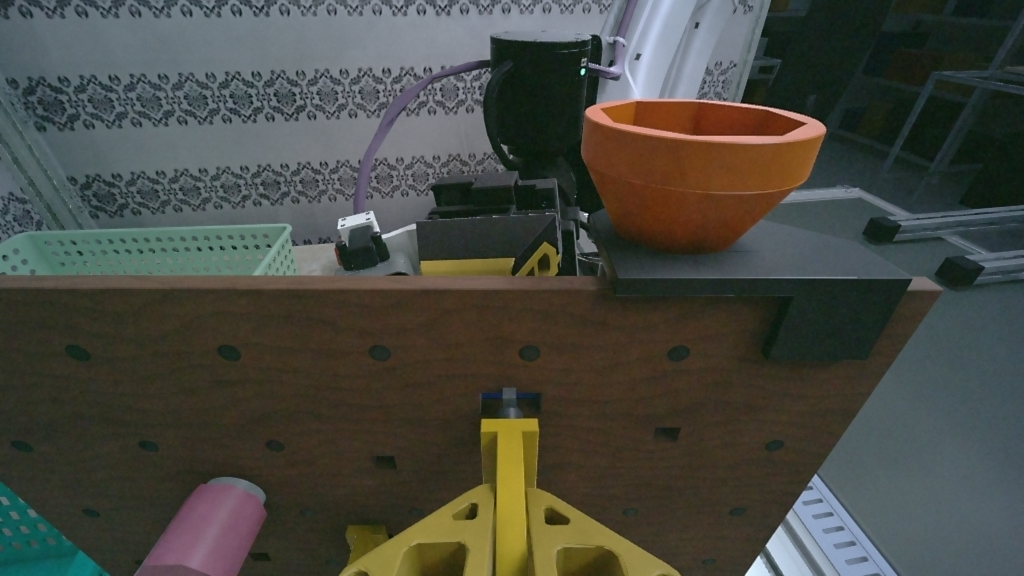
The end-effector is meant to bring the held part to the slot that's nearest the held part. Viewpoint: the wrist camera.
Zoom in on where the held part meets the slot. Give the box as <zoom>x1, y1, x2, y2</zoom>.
<zoom>360, 296, 640, 576</zoom>
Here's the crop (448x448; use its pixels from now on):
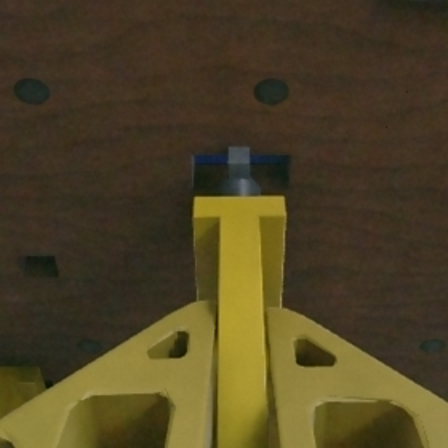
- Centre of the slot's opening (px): (240, 172)
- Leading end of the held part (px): (238, 177)
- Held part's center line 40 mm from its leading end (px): (241, 406)
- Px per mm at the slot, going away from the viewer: 3.7
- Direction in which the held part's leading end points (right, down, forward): [-0.02, -0.52, 0.85]
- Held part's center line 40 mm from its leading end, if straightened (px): (237, 413)
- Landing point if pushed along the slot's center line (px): (238, 172)
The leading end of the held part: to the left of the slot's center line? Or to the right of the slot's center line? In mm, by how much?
Left, 0.5 mm
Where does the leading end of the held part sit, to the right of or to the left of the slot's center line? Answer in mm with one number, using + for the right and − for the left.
-0.5
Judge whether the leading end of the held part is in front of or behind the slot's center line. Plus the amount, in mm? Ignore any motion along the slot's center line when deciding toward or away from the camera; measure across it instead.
Behind, 0.1 mm
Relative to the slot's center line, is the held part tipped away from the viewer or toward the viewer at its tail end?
Toward
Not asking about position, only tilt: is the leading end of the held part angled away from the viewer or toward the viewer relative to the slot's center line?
Away
